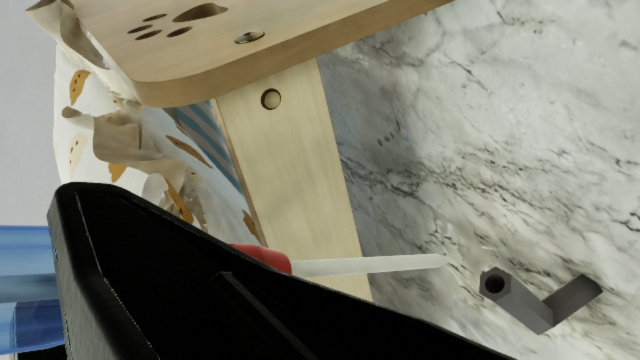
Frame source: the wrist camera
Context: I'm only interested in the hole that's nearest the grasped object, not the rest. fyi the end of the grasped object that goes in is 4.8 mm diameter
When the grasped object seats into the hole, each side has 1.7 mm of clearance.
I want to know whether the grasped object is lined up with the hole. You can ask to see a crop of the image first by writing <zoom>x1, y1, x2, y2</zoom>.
<zoom>390, 200, 550, 360</zoom>
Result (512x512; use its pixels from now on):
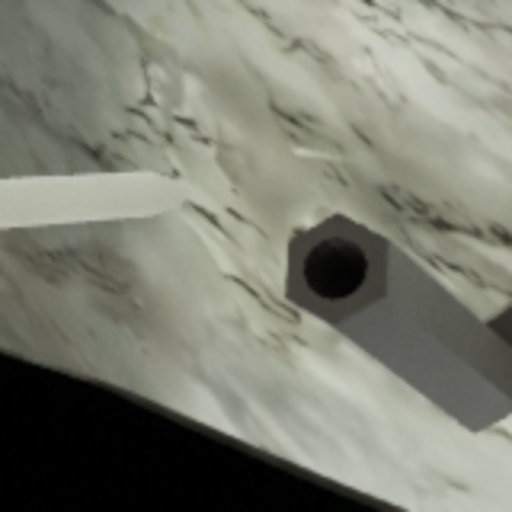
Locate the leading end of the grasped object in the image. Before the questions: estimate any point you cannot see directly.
[188, 191]
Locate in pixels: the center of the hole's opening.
[335, 268]
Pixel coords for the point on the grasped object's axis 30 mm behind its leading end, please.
[33, 201]
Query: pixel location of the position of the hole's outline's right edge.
[366, 259]
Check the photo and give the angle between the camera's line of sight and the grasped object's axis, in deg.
31°
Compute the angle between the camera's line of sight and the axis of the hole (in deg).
29°
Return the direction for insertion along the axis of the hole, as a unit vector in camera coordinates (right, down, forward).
[0.61, 0.45, 0.65]
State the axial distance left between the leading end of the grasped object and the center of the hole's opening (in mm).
34 mm
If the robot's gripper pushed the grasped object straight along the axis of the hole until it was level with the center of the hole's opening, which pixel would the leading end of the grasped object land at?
[312, 287]
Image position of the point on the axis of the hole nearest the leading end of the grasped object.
[213, 169]
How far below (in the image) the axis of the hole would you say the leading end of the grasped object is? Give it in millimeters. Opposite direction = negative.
2
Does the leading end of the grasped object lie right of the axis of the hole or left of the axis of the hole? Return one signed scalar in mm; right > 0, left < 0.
-3
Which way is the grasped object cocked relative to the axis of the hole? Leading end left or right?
right
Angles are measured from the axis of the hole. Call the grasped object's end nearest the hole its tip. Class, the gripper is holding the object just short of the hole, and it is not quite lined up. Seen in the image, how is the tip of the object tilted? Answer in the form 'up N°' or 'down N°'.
up 21°
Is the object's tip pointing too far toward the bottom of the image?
No
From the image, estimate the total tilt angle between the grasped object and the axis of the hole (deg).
23°
